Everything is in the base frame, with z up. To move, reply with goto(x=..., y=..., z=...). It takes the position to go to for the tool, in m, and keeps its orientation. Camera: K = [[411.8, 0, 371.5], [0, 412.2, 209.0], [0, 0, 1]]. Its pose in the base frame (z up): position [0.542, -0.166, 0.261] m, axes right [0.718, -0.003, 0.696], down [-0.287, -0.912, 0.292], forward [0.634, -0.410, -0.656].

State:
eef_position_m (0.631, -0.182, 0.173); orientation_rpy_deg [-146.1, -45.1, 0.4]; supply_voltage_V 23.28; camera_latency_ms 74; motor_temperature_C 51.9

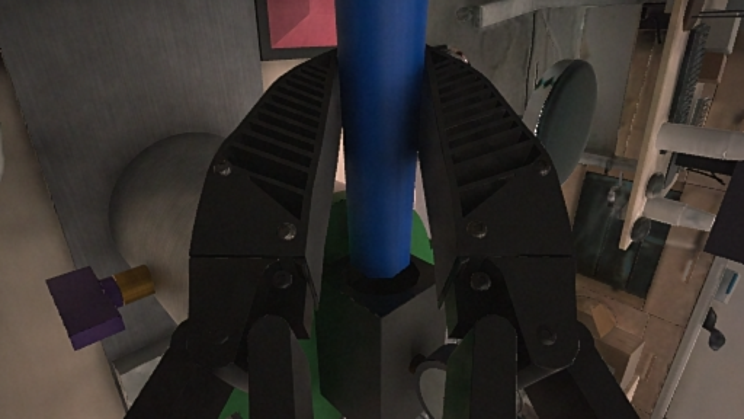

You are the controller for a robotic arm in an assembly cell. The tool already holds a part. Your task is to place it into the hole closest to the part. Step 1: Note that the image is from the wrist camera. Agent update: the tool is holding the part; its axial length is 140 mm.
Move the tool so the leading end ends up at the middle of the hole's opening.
goto(x=0.630, y=-0.187, z=0.175)

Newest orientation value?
[-146.1, -45.1, 0.4]
